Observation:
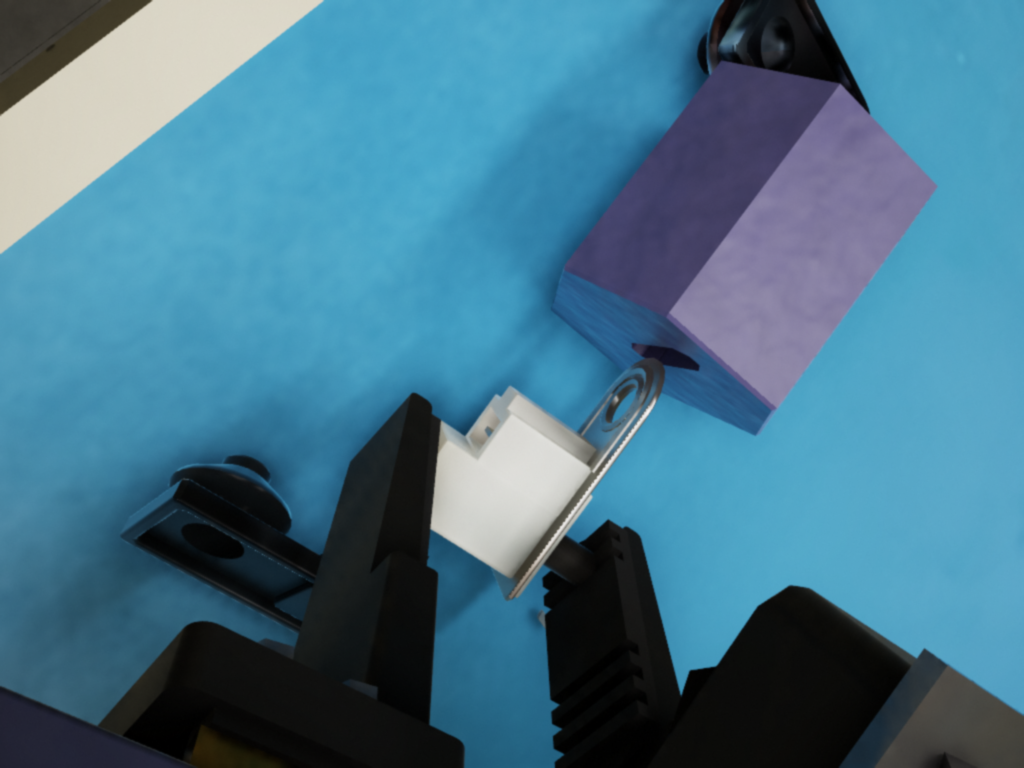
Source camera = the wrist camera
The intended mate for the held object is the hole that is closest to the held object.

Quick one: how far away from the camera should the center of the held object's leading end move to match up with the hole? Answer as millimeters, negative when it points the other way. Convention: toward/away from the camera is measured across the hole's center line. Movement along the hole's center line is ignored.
-2.6

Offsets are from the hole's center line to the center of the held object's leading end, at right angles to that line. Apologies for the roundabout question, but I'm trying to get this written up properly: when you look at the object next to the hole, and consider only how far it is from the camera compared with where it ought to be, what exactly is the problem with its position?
It's too far from the camera

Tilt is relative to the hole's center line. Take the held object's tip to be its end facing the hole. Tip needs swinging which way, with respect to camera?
Away from the camera.

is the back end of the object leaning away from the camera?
yes

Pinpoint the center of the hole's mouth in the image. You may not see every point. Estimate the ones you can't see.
(663, 356)

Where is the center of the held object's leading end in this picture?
(657, 360)

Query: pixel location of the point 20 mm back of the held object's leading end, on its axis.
(578, 467)

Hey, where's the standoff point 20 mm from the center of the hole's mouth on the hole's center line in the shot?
(582, 465)

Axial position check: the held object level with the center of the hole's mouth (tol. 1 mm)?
Yes

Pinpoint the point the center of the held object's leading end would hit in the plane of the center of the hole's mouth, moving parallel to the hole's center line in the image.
(659, 358)

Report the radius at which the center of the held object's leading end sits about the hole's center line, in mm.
2.6
